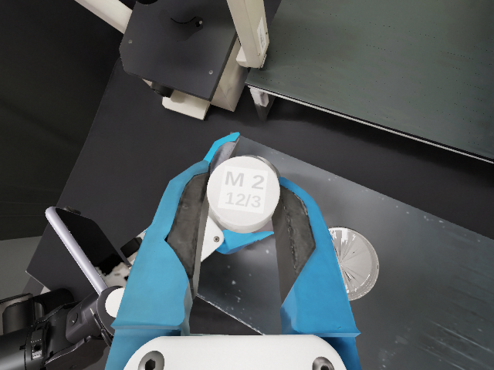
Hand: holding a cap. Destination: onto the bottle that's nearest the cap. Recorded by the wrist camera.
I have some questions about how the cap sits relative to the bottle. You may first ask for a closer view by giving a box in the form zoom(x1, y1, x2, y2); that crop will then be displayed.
zoom(150, 100, 310, 260)
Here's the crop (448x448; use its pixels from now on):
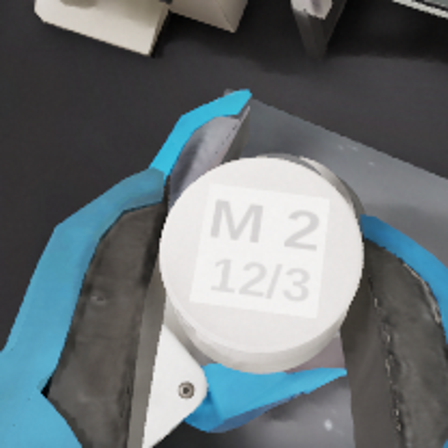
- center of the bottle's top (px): (273, 213)
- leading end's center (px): (261, 282)
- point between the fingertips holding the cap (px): (264, 227)
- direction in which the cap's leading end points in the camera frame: [-0.02, 0.31, 0.95]

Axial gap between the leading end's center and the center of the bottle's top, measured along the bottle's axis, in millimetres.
Unclear from nearly end-on: about 20 to 39 mm. A side view would settle it.

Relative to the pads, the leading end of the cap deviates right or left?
right

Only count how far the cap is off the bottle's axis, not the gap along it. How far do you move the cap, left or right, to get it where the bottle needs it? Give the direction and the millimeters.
2.6 mm left

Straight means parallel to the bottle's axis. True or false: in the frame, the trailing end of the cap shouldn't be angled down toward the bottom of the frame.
False

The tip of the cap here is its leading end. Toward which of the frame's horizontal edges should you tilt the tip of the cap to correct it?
Toward the top edge

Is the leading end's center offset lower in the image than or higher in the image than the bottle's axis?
lower

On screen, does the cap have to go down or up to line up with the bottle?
Up

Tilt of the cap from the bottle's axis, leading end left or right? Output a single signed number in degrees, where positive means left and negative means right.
10

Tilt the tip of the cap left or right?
Right
